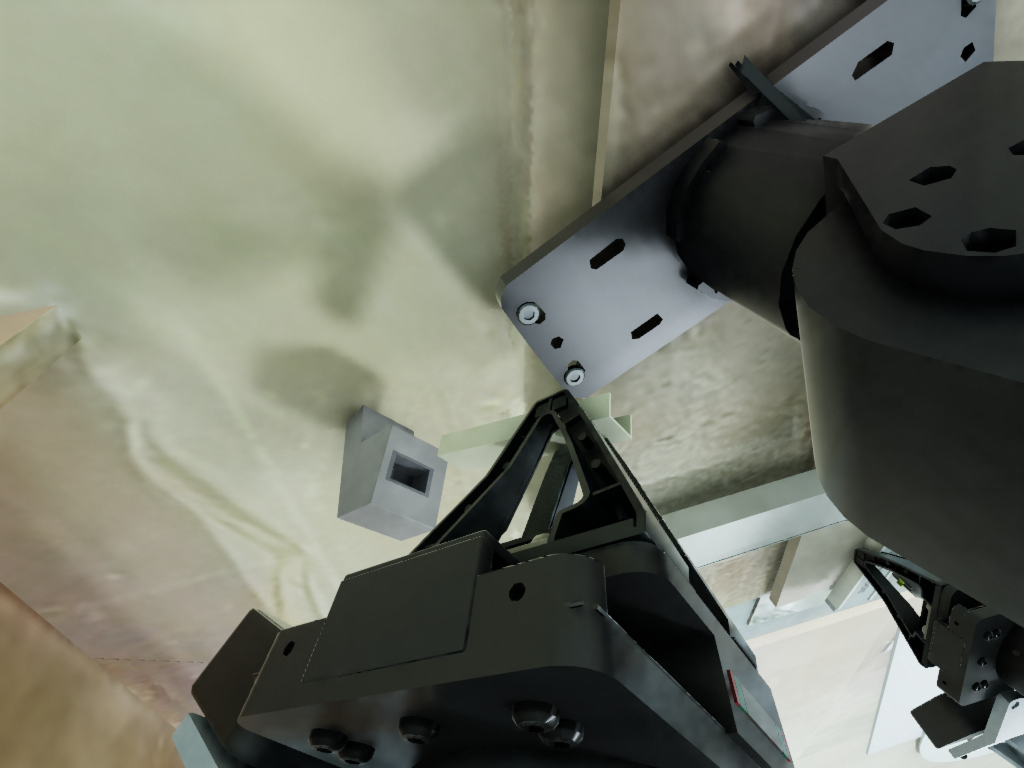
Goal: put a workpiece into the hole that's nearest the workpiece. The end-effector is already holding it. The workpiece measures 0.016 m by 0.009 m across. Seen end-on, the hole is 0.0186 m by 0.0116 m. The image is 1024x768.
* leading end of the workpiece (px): [452, 453]
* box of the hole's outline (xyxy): [390, 454, 429, 493]
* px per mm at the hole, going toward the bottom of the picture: 2.2

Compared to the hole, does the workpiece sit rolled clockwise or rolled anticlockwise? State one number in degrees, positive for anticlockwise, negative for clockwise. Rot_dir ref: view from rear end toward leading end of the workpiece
1.0

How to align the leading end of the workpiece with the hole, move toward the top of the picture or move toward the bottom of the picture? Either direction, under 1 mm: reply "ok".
ok

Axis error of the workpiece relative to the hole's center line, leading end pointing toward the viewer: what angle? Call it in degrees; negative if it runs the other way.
2.5

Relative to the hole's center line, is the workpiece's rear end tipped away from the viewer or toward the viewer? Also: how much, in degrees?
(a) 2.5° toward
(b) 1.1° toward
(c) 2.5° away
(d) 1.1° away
c
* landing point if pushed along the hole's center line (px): [411, 473]

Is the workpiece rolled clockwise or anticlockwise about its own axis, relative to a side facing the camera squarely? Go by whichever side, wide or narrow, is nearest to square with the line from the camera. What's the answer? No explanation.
clockwise

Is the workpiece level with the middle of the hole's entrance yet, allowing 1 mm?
no
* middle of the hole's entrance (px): [410, 473]

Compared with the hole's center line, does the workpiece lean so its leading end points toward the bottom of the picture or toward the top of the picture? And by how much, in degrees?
9.1° up

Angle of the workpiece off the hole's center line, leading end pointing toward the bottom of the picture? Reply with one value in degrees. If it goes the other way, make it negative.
-9.1
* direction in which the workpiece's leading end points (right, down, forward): [-0.79, 0.25, 0.56]
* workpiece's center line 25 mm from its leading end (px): [500, 443]

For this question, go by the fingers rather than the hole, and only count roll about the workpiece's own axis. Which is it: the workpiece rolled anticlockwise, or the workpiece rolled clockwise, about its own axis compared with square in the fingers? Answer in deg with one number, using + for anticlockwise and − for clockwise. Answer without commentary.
13.4
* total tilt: 9.4°
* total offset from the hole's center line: 0.4 mm
